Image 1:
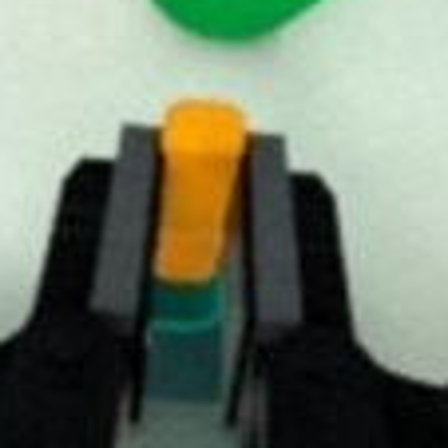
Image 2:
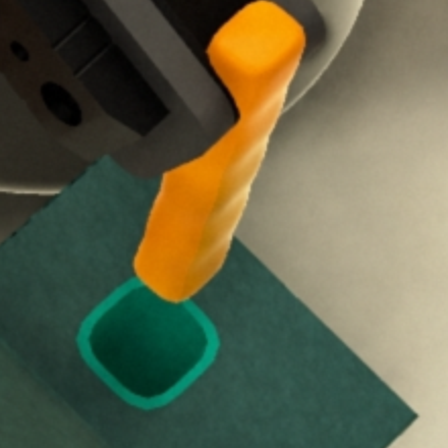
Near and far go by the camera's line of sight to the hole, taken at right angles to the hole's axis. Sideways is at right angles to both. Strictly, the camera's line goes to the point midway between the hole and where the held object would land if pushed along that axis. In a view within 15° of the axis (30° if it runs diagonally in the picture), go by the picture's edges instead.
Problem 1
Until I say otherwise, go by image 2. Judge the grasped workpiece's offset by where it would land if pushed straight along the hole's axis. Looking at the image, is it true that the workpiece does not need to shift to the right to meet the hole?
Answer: No

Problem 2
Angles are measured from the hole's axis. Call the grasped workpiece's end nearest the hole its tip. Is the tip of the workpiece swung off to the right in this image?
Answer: Yes.
